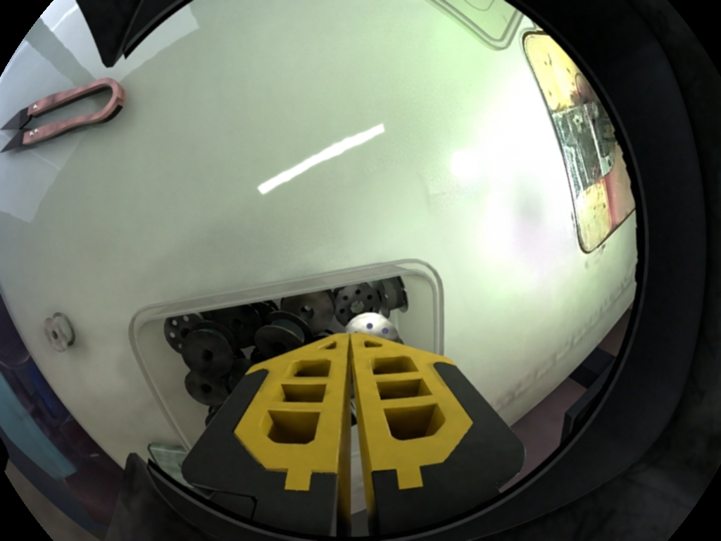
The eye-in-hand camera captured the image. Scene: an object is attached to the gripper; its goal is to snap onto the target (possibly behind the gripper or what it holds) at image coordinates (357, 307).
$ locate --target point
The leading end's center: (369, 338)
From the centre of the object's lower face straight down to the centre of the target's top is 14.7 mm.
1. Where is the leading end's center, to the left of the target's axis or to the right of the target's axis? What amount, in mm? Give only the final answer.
Right, 1.3 mm

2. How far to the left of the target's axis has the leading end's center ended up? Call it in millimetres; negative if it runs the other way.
-1.3

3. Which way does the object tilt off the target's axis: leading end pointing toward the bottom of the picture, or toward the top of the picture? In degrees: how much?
Down, 14°

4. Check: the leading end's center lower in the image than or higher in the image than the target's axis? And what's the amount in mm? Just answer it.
Lower, 8.1 mm

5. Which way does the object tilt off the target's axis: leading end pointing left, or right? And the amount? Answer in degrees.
Right, 10°

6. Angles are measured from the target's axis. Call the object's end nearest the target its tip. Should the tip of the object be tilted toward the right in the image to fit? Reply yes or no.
no

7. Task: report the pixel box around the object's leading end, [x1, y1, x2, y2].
[343, 312, 395, 363]

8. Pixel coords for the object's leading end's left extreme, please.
(342, 340)

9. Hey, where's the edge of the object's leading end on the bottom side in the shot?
(369, 363)

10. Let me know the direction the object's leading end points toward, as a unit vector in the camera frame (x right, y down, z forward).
[-0.07, 0.00, 1.00]

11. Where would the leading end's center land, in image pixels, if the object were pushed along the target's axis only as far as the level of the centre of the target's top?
(360, 323)
